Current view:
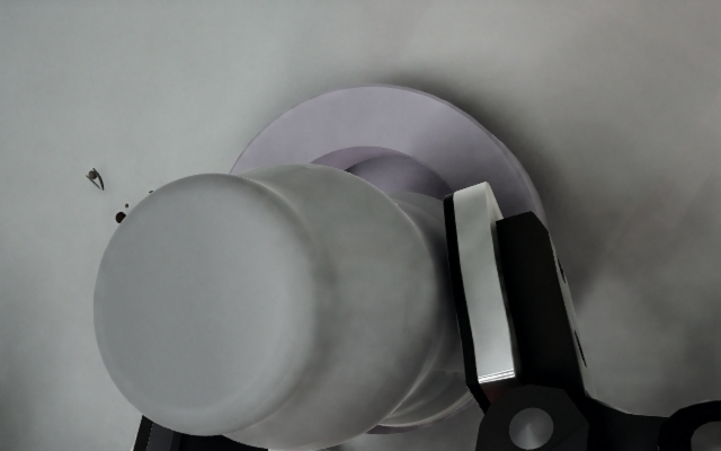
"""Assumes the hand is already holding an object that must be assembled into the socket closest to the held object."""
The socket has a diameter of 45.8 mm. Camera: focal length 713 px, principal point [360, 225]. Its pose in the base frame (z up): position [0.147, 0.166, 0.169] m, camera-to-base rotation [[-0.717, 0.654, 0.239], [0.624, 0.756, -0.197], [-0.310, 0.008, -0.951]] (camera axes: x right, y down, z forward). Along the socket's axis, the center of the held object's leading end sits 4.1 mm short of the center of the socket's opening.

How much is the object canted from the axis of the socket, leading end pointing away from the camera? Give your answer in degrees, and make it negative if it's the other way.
0
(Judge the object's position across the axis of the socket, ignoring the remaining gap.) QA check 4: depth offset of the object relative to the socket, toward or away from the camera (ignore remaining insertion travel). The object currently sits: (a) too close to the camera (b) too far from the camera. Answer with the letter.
a
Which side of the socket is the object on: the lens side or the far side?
the lens side
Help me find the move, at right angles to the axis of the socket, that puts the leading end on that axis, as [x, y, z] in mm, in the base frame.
[0.0, -11.7, 0.0]
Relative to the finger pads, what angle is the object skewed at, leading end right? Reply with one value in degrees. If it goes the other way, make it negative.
0
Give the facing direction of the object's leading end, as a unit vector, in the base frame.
[0.05, 0.12, -0.99]
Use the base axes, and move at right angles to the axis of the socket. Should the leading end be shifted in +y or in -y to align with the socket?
-y
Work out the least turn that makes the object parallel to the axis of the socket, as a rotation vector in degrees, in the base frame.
[-7, 3, 0]
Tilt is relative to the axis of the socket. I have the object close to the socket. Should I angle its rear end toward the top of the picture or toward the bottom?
Bottom
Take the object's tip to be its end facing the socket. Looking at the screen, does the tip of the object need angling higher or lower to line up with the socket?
Higher
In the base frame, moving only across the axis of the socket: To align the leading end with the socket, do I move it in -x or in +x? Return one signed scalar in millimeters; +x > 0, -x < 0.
0.0
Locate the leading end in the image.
[393, 306]
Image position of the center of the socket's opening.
[362, 259]
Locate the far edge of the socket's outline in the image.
[264, 289]
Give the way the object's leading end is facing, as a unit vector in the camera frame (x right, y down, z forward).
[0.35, 0.11, 0.93]
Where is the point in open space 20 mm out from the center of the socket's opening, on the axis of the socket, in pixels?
[327, 265]
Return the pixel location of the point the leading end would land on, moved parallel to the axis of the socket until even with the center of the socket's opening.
[399, 304]
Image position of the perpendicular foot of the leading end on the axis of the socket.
[356, 260]
